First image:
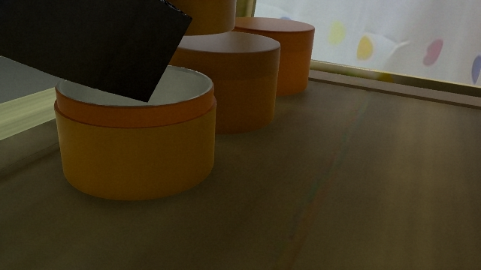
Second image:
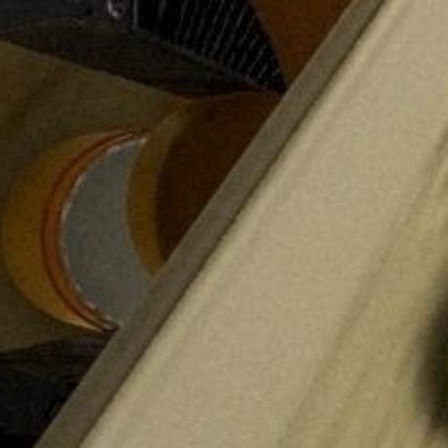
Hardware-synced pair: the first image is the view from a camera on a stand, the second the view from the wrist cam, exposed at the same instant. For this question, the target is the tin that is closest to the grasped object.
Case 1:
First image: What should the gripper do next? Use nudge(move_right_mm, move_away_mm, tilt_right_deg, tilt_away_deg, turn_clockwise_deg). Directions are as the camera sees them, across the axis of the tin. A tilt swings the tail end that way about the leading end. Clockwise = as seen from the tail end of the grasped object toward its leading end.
nudge(-6.2, -7.5, -1, -1, 0)
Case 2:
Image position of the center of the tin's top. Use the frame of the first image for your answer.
[137, 80]
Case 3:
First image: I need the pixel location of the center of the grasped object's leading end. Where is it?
[155, 22]
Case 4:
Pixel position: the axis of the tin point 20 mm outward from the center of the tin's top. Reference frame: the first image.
[135, 18]
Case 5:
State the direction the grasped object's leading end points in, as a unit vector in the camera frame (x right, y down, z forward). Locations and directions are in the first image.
[-0.07, 0.92, 0.38]
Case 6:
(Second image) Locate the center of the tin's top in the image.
[171, 234]
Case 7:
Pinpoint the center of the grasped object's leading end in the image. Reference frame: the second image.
[238, 205]
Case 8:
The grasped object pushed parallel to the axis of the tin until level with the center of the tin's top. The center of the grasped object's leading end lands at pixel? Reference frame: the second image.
[196, 203]
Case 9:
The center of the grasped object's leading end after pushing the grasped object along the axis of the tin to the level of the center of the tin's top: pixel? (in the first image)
[156, 74]
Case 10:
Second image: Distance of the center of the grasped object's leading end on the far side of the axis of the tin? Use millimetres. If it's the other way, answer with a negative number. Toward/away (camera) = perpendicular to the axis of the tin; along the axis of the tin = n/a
5.9
